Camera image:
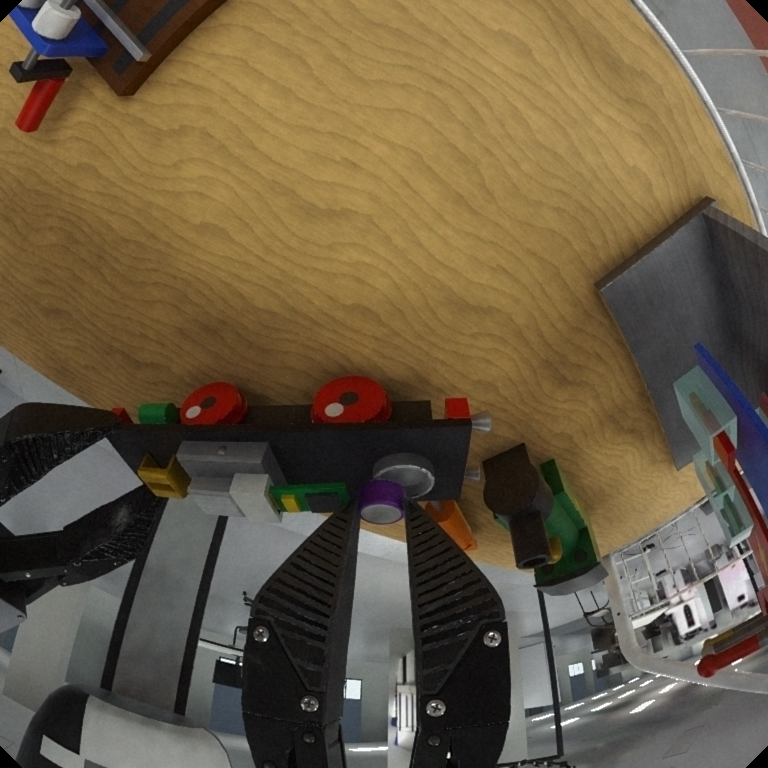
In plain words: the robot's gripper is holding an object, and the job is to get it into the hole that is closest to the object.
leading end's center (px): (381, 491)
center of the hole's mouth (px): (403, 483)
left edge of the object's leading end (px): (358, 491)
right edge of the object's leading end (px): (405, 491)
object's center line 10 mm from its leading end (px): (381, 514)
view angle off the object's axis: 58°
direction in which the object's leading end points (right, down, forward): [0.02, -0.65, 0.76]
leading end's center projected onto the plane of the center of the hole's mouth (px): (381, 491)
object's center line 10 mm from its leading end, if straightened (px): (381, 514)
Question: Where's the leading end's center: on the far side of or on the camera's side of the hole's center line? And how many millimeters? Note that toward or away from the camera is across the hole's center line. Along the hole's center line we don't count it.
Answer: far side, 5.2 mm
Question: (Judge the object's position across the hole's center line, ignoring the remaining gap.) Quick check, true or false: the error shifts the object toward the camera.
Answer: False
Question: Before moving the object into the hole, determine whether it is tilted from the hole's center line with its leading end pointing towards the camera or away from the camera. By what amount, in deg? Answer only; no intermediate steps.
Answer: 0°
